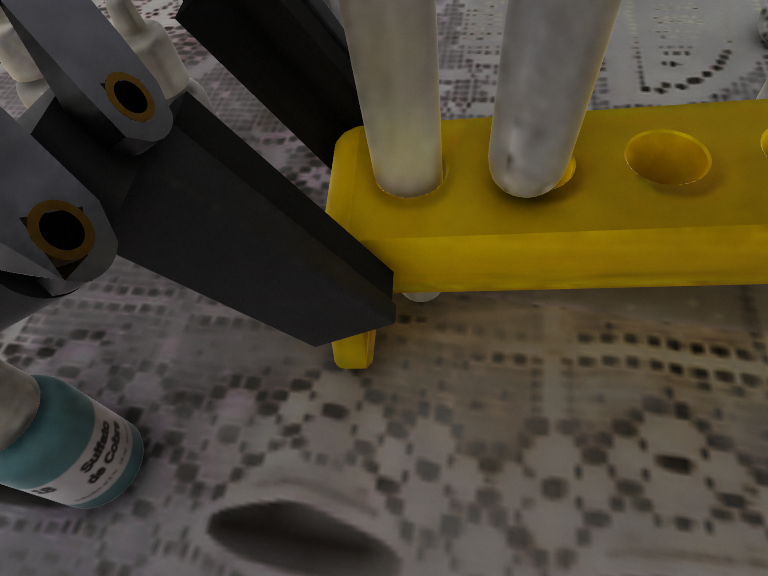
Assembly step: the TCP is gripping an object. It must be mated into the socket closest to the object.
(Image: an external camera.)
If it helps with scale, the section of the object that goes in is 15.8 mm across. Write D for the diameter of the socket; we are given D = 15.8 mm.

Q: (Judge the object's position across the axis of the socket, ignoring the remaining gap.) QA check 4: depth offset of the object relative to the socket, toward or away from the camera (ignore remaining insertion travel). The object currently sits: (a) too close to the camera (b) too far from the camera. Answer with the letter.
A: a
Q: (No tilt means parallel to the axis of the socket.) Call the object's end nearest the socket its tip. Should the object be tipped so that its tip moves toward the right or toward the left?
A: Its tip should move toward the right.
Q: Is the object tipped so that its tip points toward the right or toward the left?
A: Its tip points toward the left.
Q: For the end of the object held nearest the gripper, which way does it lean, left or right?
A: right
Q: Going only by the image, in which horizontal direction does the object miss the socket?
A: Leftward
